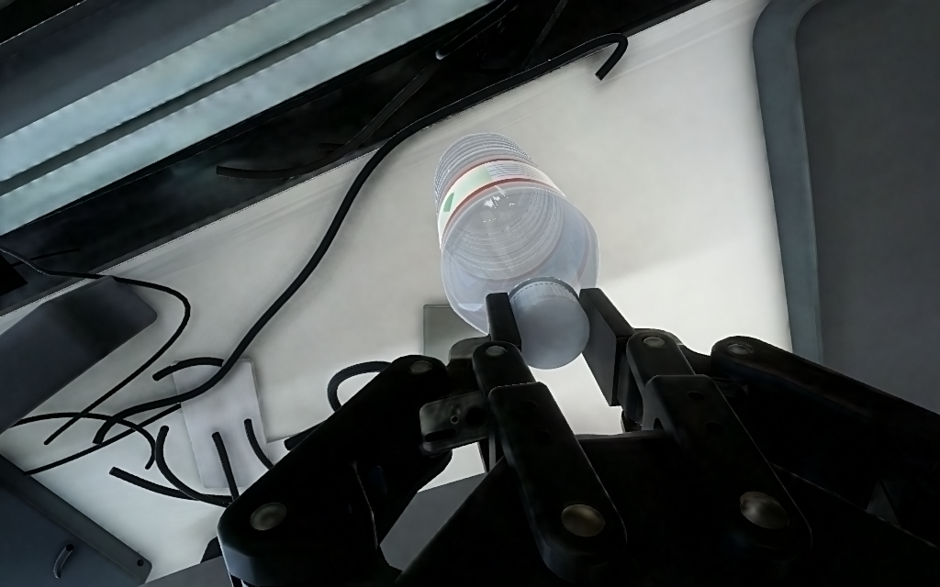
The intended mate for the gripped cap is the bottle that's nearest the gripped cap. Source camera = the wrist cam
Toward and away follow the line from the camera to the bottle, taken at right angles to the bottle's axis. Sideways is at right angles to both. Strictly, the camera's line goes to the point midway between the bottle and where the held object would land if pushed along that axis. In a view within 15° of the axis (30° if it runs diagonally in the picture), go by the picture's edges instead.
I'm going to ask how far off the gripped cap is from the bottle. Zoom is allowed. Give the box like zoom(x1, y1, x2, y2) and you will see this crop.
zoom(480, 240, 600, 360)
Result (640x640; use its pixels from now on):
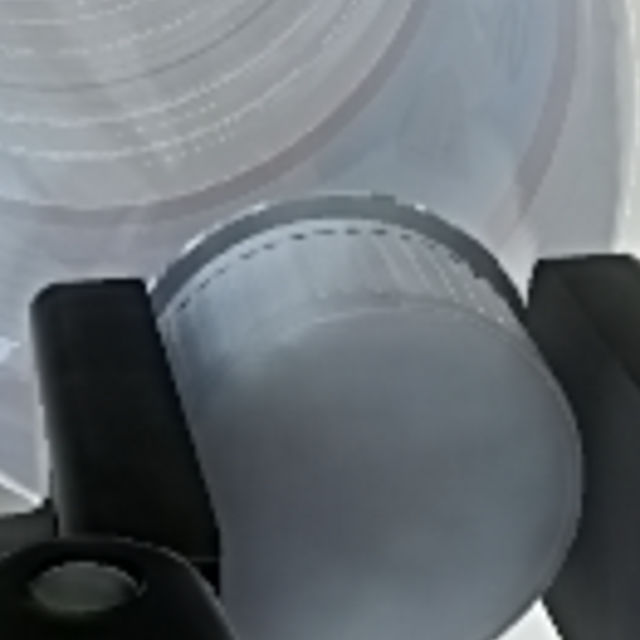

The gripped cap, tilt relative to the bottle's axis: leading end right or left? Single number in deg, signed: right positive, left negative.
0

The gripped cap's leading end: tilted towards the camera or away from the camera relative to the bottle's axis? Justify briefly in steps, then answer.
If it were straight, the gripped cap would be seen about 31° from end-on
It's seen about 26° from end-on
Its tail end leans 31 - 26 = 5° towards the camera, so its leading end points away from the camera
So: Away

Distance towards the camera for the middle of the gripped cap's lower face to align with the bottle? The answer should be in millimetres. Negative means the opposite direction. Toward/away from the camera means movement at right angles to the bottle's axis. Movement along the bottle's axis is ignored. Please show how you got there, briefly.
Leading end at x=323, y=391, bottle at x=306, y=348
Gap along the axis ≈ 8.5 mm
Pushed straight on, it lands at x=296, y=330
Its miss has a component of 21.6 px towards the camera
Scale that way ≈ 13.0 px/mm
Offset = 21.6 / 13.0 = 1.7 mm
So: -1.7

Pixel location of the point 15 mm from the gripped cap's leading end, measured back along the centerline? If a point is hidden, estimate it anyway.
x=366, y=493

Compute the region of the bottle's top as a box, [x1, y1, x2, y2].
[133, 187, 480, 500]

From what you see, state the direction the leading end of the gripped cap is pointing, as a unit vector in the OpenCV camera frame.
[-0.04, -0.36, 0.93]

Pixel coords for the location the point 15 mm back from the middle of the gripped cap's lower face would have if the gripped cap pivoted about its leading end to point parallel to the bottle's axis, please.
x=376, y=513

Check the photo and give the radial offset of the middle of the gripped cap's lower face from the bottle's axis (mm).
1.7 mm
